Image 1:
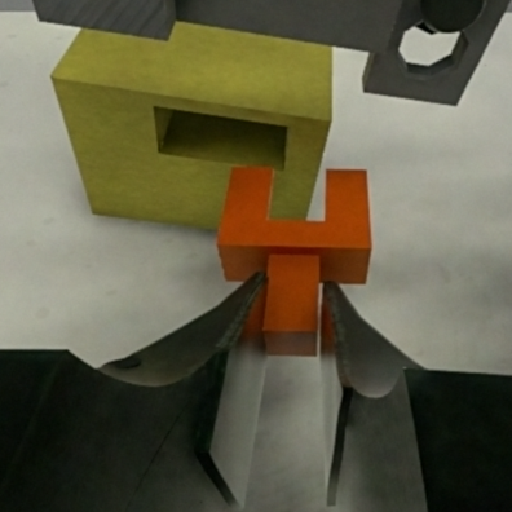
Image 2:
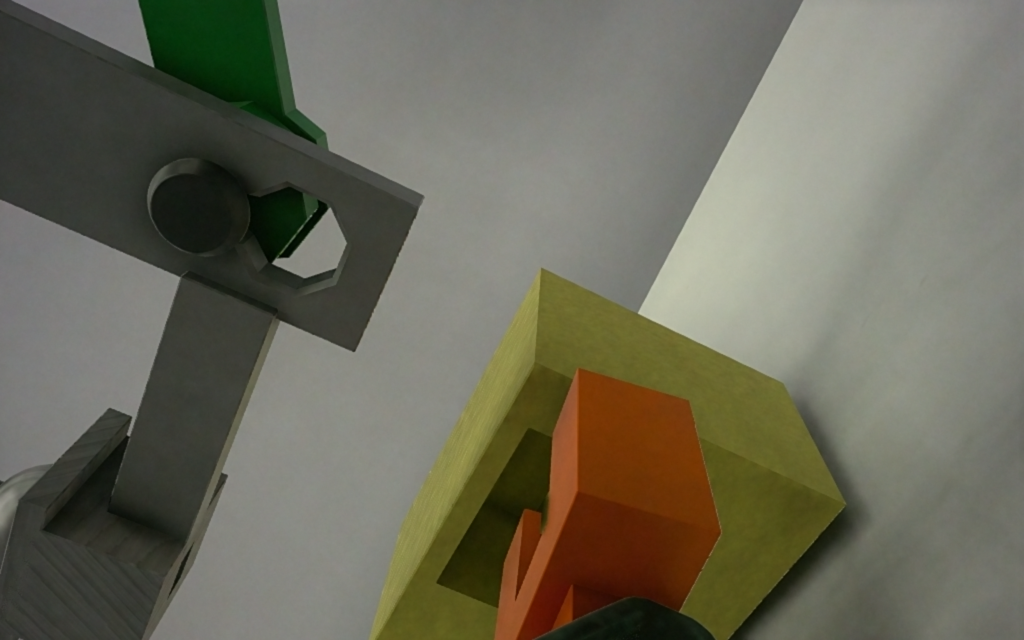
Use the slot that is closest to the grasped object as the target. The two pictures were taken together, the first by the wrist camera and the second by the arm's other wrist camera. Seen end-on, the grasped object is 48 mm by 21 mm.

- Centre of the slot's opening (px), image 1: (222, 140)
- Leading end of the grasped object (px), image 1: (299, 188)
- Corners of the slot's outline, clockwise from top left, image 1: (152, 105), (291, 126), (283, 171), (158, 153)
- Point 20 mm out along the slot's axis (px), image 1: (214, 177)
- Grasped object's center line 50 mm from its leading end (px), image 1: (292, 306)
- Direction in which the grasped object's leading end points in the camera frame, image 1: [0.03, -0.76, 0.65]
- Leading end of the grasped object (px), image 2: (590, 486)
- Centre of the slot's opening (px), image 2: (526, 529)
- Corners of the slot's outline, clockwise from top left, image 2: (528, 427), (626, 470), (524, 619), (435, 583)
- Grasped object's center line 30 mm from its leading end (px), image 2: (593, 606)
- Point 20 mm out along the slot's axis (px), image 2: (522, 594)
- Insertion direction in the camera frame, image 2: [0.06, -0.43, 0.90]
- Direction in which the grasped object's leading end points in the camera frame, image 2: [0.08, -0.42, 0.90]
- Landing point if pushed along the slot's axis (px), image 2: (587, 427)
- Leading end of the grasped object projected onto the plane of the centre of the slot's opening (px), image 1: (302, 150)
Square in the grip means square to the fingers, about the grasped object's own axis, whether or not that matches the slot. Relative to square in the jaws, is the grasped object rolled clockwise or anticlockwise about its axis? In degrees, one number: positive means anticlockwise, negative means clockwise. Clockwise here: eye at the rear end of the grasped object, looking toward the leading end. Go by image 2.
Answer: 0.6
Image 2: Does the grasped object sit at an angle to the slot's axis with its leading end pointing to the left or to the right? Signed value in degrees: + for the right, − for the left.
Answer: 1.2
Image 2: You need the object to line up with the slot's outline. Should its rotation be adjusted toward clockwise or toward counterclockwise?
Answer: It should be adjusted toward clockwise.
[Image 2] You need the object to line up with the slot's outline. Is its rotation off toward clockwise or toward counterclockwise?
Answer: It's off toward counterclockwise.
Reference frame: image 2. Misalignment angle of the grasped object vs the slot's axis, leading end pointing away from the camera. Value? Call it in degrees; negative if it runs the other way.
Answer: 0.3
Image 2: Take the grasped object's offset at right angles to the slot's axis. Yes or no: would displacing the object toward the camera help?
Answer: No
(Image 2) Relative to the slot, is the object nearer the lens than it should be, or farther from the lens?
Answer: Nearer
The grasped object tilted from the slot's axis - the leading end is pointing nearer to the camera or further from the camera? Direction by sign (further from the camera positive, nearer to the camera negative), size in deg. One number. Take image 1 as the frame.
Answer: 1.2
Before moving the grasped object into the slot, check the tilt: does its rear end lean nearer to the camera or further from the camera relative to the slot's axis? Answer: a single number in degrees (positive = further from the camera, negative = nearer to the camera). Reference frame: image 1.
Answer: -1.2
